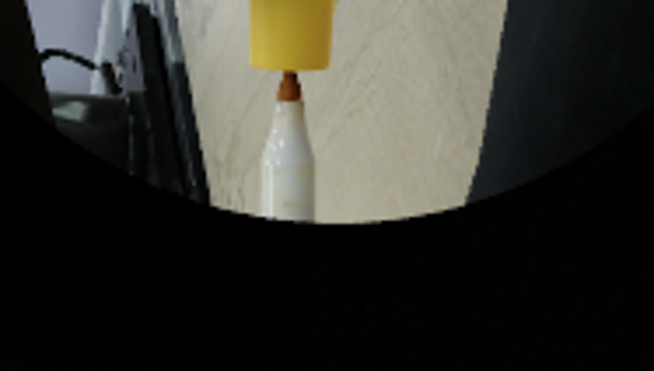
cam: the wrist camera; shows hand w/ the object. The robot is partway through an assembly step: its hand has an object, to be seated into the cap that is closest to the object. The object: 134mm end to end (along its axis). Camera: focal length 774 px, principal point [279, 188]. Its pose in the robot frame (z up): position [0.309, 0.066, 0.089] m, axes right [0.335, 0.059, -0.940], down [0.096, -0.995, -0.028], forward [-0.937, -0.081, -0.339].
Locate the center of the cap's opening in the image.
[290, 65]

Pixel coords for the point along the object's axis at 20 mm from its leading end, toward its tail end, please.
[288, 204]

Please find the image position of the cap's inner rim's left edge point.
[255, 65]

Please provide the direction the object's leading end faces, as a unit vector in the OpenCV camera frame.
[0.01, -0.96, -0.28]

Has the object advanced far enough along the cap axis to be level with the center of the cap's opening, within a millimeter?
Yes

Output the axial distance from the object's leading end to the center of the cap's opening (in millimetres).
1 mm

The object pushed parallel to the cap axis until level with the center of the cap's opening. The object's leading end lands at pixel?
[290, 62]

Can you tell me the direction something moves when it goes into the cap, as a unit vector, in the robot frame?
[0.19, 0.98, 0.11]

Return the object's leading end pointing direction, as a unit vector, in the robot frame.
[0.17, 0.98, 0.11]

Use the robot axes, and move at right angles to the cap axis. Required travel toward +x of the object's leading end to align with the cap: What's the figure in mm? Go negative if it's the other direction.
3

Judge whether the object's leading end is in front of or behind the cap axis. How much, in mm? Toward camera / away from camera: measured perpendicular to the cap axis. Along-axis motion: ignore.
Can't tell exactly from this view: probably between 4 mm in front and 10 mm behind. A closer look or another angle would help.
